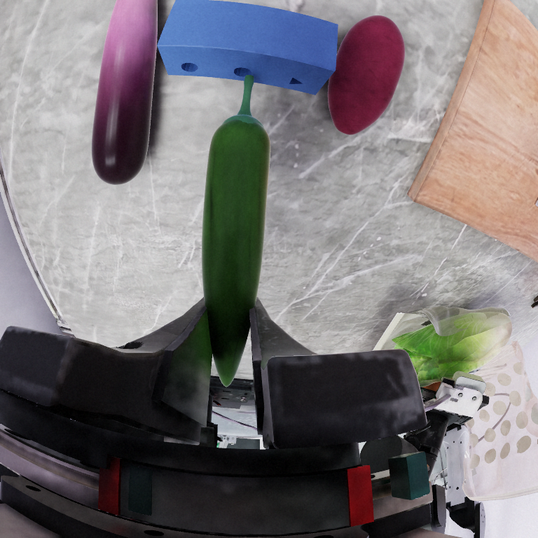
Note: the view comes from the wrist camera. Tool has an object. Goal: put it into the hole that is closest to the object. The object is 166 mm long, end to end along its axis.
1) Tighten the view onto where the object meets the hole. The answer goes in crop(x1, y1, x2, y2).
crop(200, 30, 300, 130)
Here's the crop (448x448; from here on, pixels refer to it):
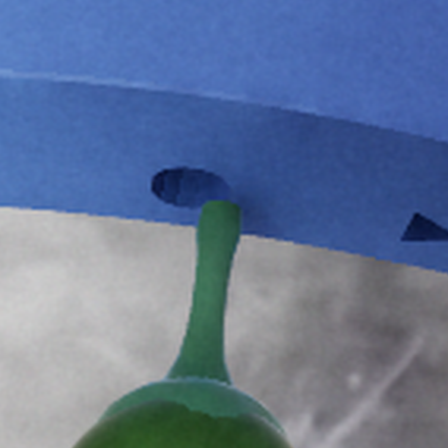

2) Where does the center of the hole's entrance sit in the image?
(189, 188)

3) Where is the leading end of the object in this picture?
(221, 208)

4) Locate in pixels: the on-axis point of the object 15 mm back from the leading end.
(207, 323)

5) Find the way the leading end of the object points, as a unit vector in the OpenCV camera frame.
[0.08, -0.98, -0.18]

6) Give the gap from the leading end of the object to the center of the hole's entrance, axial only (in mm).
2.0

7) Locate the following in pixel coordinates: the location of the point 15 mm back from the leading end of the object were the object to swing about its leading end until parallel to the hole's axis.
(200, 322)

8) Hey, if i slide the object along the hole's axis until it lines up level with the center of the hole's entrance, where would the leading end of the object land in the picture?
(224, 194)

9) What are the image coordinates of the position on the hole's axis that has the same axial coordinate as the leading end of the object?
(186, 202)

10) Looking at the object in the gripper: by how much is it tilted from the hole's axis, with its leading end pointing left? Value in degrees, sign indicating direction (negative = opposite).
3

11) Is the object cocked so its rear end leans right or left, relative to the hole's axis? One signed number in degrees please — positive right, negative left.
3
